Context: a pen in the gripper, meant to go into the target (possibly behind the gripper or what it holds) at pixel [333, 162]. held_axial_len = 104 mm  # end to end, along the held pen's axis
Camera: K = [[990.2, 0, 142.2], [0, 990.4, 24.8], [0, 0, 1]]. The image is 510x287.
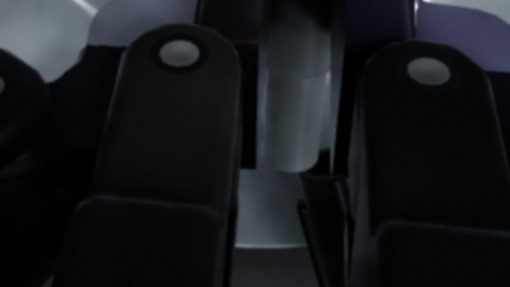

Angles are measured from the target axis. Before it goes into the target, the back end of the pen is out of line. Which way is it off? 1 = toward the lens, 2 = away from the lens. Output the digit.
1
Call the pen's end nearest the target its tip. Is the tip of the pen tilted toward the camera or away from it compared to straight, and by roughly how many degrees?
Away from the camera, 15.4°
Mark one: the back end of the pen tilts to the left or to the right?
right
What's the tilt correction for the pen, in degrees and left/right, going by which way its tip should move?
15.6° right
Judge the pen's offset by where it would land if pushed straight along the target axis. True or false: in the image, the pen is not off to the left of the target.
False
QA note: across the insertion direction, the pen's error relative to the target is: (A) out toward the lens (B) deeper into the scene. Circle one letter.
A
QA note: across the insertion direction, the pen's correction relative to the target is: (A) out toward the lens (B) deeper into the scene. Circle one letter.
B
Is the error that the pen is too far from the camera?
No
